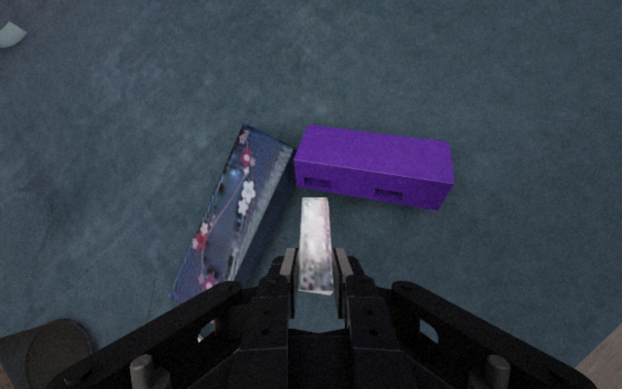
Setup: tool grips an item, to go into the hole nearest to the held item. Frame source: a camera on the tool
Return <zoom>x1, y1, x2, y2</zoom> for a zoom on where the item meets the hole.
<zoom>260, 160, 390, 290</zoom>
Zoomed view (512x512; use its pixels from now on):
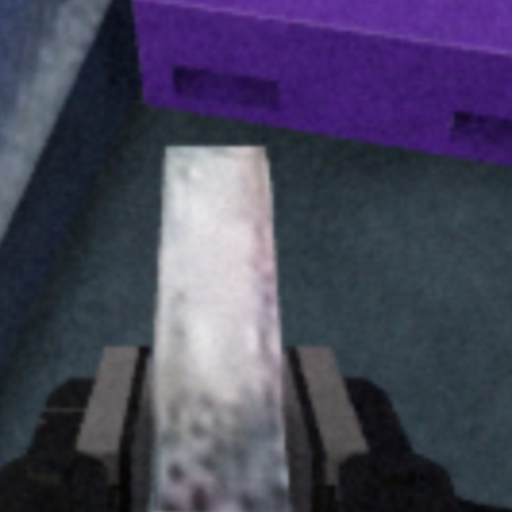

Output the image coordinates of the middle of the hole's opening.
(226, 88)

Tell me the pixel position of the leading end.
(216, 159)

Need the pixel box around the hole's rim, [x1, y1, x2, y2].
[172, 65, 280, 111]

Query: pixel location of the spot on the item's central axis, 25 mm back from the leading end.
(216, 248)

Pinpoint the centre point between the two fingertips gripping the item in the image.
(217, 427)

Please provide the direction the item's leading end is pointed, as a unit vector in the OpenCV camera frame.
[0.01, -0.63, 0.78]

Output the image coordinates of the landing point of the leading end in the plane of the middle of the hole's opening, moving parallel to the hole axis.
(237, 90)

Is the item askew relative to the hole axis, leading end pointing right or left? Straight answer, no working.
left

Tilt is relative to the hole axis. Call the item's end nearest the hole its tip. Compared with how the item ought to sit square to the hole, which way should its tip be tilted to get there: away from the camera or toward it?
Toward it

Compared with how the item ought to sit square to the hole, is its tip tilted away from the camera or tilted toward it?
Away from the camera
